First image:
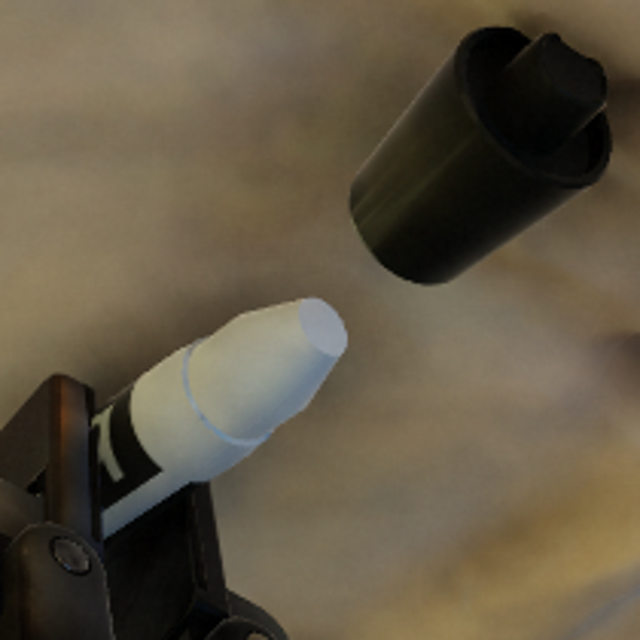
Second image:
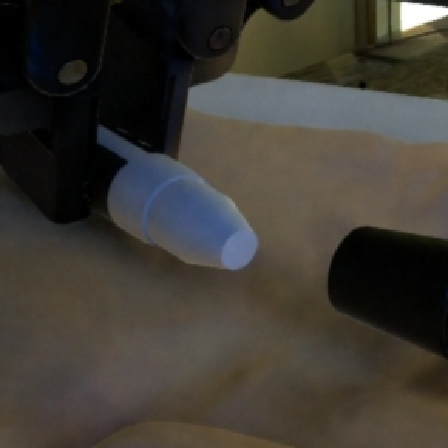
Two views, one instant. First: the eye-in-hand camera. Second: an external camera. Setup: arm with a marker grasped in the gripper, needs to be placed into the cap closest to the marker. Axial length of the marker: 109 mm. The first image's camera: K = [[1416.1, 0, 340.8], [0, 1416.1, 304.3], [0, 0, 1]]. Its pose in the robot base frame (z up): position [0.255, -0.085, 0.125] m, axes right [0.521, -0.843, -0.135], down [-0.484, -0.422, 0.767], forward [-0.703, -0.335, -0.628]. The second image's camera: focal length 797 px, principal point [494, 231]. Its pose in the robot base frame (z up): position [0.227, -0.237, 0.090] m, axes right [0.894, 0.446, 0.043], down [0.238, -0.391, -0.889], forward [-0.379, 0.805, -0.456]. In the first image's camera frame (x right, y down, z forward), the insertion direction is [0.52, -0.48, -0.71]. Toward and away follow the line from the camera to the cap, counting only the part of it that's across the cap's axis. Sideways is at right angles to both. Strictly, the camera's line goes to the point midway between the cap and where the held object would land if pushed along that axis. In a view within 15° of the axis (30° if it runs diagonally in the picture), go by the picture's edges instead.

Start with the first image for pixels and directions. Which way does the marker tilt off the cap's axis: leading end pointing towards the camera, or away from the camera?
away
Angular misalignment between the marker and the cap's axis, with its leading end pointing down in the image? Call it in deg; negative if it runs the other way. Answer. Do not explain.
6
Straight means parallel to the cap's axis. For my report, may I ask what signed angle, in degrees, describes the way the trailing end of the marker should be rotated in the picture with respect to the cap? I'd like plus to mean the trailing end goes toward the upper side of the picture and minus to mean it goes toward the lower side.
-6°
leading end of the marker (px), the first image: [323, 326]
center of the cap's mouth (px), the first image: [408, 224]
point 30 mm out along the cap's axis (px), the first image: [274, 348]
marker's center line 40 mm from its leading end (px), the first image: [131, 459]
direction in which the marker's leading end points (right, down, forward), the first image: [0.67, -0.47, -0.57]
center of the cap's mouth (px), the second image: [354, 269]
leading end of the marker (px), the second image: [239, 249]
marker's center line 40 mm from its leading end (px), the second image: [114, 173]
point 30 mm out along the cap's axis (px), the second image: [222, 229]
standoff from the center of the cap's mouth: 23.2 mm
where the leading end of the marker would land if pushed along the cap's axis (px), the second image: [344, 282]
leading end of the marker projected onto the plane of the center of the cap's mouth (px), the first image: [430, 228]
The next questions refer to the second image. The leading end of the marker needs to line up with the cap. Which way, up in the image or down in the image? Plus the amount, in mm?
up, 2.5 mm
